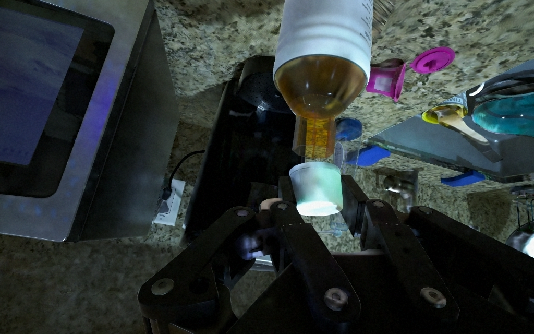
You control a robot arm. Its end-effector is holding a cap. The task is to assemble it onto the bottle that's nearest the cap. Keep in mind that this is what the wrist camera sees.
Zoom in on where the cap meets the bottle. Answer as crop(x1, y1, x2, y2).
crop(260, 130, 360, 230)
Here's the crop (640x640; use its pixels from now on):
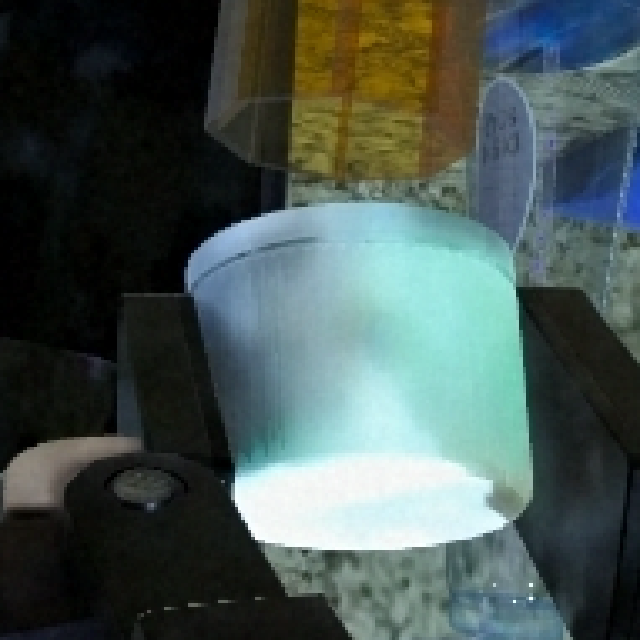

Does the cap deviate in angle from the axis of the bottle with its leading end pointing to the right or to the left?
left

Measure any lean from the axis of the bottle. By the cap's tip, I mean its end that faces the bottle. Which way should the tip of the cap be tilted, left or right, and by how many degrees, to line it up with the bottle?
Right, 7 degrees

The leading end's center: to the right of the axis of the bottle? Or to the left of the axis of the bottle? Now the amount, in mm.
right, 2.3 mm

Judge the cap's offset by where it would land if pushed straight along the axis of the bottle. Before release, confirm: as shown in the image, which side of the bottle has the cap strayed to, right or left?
Right

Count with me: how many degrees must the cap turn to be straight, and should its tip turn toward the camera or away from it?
9 degrees, toward the camera.
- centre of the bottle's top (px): (336, 140)
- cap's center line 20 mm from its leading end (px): (353, 463)
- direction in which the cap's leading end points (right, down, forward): [0.04, -0.91, 0.42]
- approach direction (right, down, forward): [0.15, -0.95, 0.26]
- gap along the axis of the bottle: 13.4 mm
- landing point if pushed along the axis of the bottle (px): (359, 142)
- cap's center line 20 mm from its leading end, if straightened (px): (325, 469)
